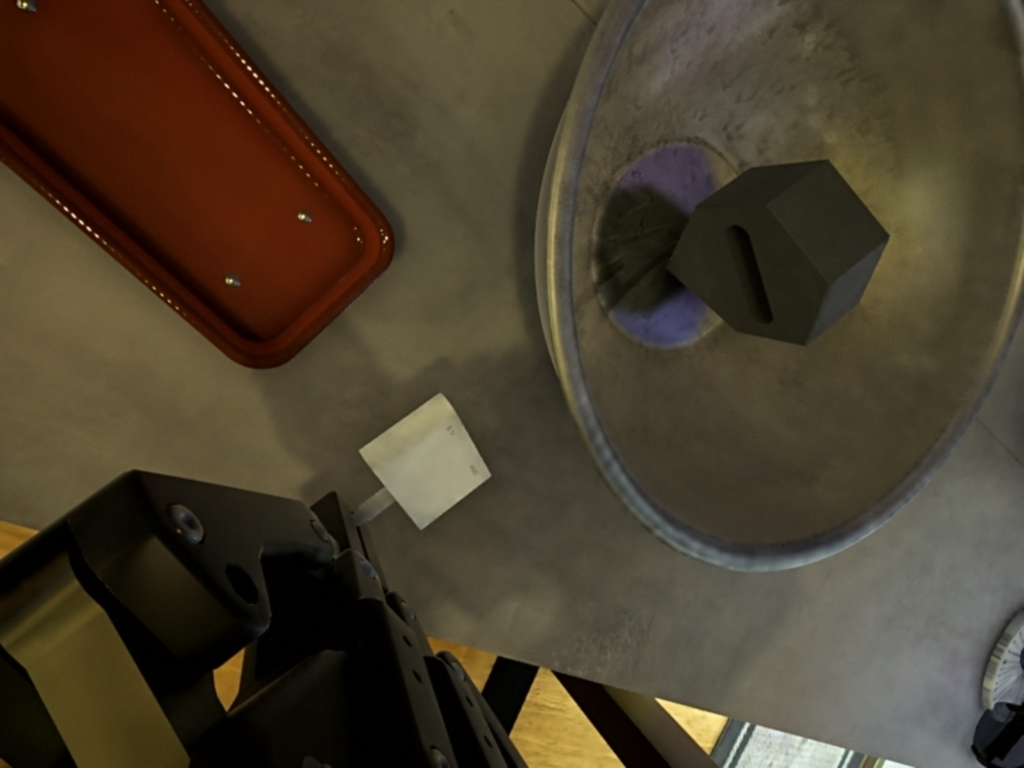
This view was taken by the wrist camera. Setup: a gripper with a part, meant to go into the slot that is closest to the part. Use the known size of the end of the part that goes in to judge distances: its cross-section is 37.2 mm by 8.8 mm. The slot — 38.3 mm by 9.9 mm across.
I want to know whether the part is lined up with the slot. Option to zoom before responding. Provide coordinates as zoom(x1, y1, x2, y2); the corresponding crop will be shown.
zoom(210, 0, 840, 630)
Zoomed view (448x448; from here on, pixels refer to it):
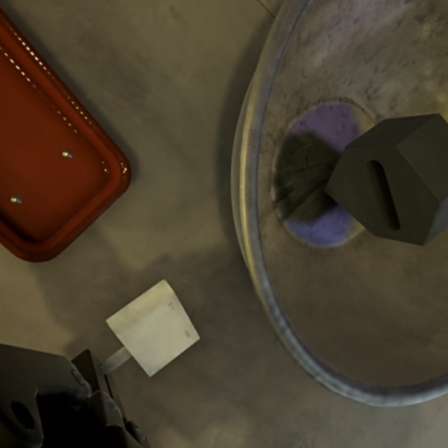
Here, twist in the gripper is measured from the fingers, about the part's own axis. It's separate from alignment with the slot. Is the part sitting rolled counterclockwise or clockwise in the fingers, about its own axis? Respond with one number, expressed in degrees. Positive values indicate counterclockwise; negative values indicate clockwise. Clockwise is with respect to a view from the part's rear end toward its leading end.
-19
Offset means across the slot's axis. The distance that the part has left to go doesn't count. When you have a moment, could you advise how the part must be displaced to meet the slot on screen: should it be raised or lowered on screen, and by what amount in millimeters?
Lowered, 13 mm
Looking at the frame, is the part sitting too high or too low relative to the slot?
Too high
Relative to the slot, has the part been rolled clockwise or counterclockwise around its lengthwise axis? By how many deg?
Clockwise, 19°
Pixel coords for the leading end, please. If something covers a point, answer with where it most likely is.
x=182, y=310
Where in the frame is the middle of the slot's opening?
x=383, y=196
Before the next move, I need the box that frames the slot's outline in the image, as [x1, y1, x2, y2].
[367, 159, 400, 230]
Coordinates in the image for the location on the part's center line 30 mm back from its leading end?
x=121, y=356
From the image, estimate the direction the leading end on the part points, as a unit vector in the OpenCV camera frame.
[0.79, -0.58, 0.22]
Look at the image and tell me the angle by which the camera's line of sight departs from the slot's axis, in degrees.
53°
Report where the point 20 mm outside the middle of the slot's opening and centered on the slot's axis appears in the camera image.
x=353, y=219
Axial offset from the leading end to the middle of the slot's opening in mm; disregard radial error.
108 mm
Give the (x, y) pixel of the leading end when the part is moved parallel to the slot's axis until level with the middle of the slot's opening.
x=367, y=174
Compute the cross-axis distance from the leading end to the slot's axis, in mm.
13 mm
